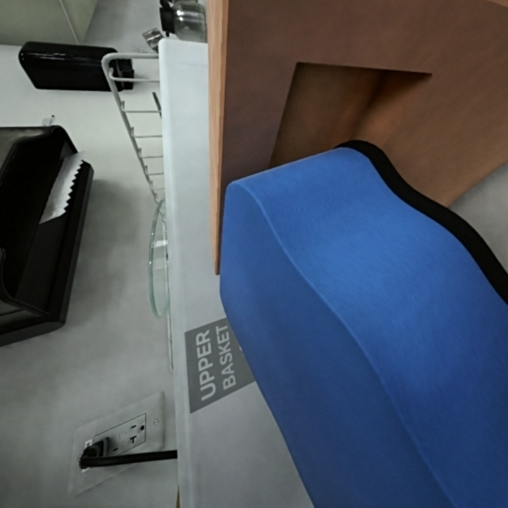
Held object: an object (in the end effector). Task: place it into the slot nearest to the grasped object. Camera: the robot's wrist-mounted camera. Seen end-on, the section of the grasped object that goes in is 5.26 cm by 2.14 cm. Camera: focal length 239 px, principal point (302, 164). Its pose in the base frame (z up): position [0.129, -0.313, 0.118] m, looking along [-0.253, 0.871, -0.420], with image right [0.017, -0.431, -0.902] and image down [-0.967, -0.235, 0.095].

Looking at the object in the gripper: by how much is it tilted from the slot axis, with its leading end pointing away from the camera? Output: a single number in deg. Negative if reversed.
-4
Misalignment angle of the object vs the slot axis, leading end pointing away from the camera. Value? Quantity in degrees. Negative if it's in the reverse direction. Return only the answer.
-4
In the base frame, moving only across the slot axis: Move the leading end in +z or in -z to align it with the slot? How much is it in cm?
-z, 1.26 cm
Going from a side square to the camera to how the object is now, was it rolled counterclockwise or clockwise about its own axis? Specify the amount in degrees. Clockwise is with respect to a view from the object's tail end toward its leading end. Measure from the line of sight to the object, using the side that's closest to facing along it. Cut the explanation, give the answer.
Clockwise, 23°
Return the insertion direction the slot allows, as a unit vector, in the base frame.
[0.58, 0.81, 0.00]
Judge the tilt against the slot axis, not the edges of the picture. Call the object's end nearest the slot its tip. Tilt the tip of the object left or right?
Right
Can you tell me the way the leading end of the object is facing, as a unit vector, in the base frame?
[0.51, 0.81, 0.28]
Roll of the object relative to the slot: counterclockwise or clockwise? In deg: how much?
Clockwise, 1°
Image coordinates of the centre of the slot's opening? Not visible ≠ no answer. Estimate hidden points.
(316, 182)
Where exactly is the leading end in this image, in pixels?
(268, 230)
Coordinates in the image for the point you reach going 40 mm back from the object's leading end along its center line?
(423, 464)
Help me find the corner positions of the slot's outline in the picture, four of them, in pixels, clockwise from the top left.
(295, 59), (434, 73), (323, 228), (247, 246)
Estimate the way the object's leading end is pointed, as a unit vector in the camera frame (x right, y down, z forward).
[-0.59, -0.66, 0.46]
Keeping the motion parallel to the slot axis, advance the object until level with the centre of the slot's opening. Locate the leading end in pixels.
(260, 203)
